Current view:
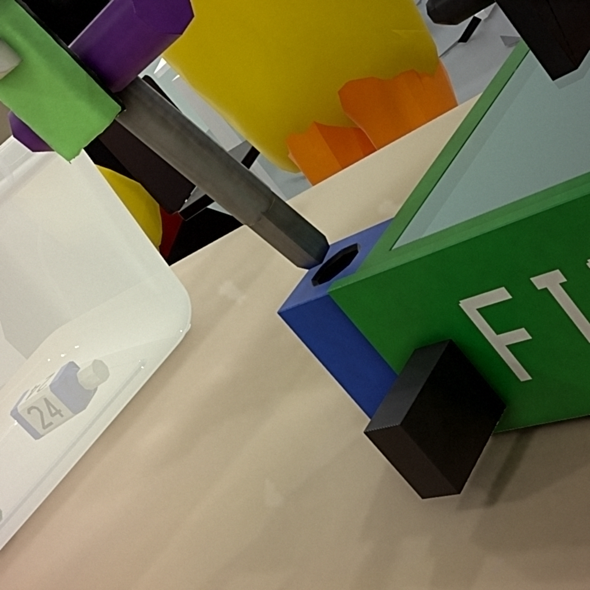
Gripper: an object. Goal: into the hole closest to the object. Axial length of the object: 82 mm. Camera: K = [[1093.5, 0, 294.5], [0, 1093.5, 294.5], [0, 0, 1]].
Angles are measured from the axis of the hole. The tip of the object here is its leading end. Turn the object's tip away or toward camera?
toward
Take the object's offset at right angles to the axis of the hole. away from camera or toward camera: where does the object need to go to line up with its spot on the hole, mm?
toward camera, 5.2 mm
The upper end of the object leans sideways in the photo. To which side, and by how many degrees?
Left, 9°
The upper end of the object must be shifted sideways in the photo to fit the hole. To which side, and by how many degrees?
Right, 9°
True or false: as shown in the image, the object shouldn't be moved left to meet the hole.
True
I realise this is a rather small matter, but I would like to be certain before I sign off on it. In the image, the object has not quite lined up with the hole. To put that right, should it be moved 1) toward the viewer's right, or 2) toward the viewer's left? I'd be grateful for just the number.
1
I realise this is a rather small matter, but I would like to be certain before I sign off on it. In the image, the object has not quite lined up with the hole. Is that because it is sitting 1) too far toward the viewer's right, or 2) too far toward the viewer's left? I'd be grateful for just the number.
2
